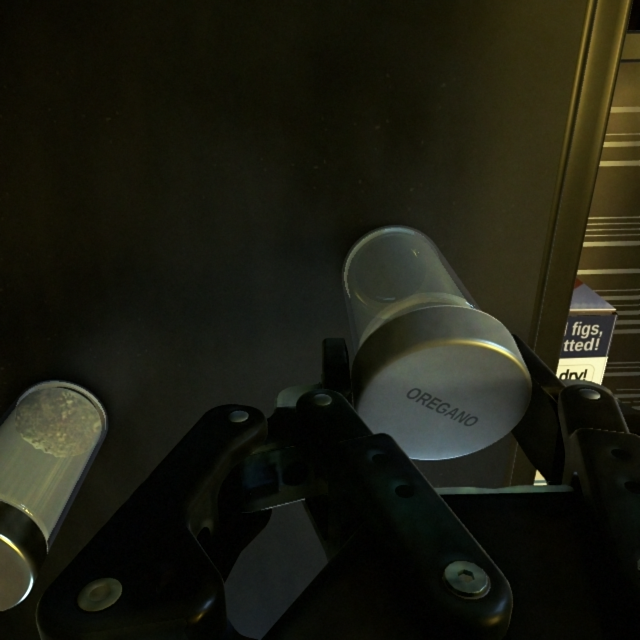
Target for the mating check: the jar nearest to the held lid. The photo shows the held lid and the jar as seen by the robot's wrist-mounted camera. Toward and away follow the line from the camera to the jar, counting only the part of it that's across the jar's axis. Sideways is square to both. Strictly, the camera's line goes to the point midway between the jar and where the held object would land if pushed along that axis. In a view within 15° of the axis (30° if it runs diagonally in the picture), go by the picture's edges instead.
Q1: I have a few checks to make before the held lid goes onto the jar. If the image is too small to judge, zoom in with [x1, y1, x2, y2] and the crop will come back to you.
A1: [260, 180, 620, 540]
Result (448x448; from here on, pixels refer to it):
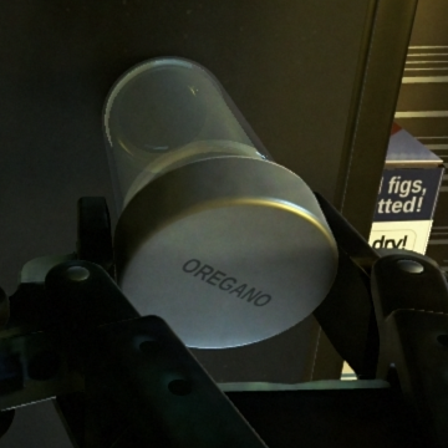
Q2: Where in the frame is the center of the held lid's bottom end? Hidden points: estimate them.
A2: [215, 235]
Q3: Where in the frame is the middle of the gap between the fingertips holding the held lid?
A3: [195, 223]
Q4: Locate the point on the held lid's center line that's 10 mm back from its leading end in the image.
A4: [224, 269]
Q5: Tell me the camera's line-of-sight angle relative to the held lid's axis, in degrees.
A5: 46
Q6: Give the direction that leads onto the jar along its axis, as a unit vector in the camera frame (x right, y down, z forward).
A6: [-0.04, -0.44, 0.90]
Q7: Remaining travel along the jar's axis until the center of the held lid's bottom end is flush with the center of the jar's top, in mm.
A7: 20.4 mm
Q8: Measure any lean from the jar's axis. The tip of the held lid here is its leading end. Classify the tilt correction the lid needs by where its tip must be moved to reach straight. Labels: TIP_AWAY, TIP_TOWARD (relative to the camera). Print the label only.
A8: TIP_AWAY
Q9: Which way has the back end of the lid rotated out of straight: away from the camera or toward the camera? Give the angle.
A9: Away from the camera, 11°
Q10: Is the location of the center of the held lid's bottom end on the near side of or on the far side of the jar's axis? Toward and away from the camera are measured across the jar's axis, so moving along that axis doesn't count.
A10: Near side
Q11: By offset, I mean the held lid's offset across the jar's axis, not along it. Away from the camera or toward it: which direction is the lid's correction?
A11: Away from the camera.
